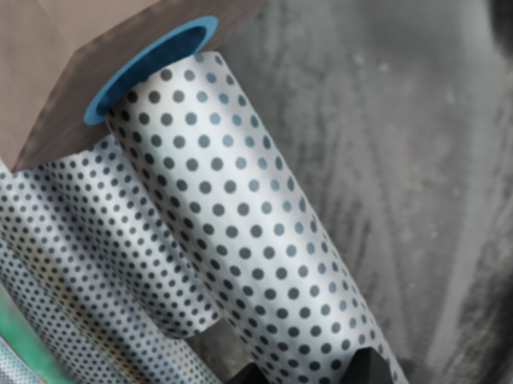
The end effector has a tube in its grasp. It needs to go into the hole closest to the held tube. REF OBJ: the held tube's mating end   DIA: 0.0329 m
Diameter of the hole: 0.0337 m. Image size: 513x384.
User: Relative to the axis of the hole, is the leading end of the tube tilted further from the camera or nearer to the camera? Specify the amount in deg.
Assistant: 4.0° further
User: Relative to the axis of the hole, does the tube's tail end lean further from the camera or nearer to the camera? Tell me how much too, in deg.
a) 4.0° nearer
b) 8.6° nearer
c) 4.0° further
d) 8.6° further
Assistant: a
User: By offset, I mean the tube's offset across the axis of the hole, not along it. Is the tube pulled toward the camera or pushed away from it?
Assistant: pushed
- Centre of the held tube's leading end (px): [163, 89]
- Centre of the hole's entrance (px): [152, 72]
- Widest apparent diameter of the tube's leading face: 133 px
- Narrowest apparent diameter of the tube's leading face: 32 px
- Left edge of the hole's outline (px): [99, 116]
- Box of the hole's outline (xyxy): [95, 25, 206, 116]
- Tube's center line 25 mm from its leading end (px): [214, 176]
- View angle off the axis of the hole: 77.0°
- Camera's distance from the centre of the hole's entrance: 9.7 cm
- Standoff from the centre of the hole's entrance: 4.6 mm
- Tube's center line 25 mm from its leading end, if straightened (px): [226, 168]
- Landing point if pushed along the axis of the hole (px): [152, 75]
